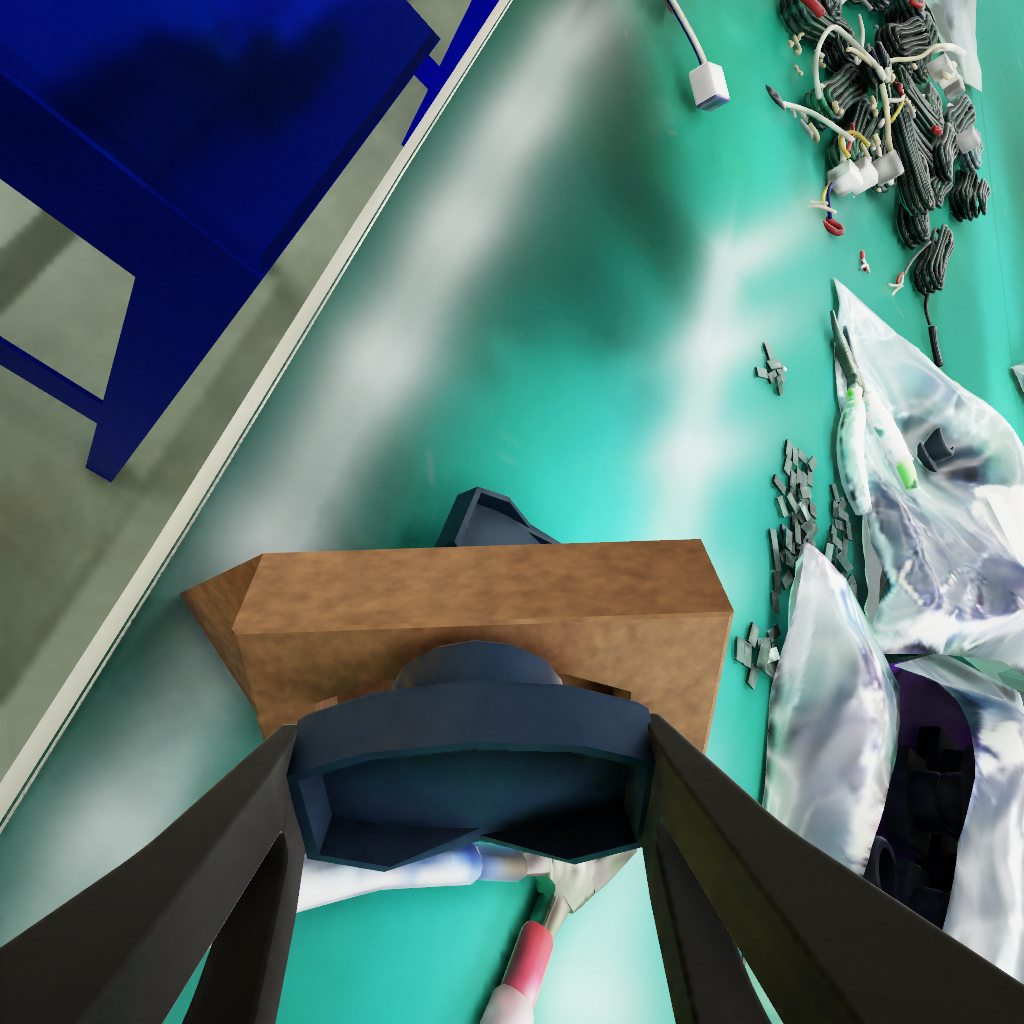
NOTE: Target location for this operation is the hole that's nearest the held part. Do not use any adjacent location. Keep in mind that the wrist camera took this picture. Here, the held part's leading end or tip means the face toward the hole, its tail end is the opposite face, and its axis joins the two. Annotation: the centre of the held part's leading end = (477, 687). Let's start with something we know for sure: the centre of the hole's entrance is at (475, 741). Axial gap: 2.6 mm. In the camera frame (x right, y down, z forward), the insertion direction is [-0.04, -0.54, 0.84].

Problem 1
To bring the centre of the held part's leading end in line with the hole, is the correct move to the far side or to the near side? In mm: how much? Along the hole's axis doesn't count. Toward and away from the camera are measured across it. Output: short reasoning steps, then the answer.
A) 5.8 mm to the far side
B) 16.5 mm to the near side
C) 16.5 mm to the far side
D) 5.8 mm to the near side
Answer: Leading end at (477, 687), hole at (475, 741)
Gap along the axis ≈ 2.6 mm
Pushed straight in, it lands at (477, 675)
Its miss has a component of 65.2 px to the near side
Scale that way ≈ 3.94 px/mm
Offset = 65.2 / 3.94 = 16.5 mm
=> C
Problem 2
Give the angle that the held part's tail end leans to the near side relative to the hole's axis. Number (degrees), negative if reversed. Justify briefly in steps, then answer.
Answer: Leading end at (477, 687)
20 mm back along its center line: (476, 791)
If it were straight, that would be at (477, 789)
The difference has a component of 2.3 px to the far side
At about 4.4 px/mm, that's 2.3 / 4.4 = 0.5 mm
Its tail end leans asin(0.5 / 20) = 1° that way, so its leading end points to the near side
=> -1
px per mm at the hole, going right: 5.5
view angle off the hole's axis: 50°
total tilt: 2°
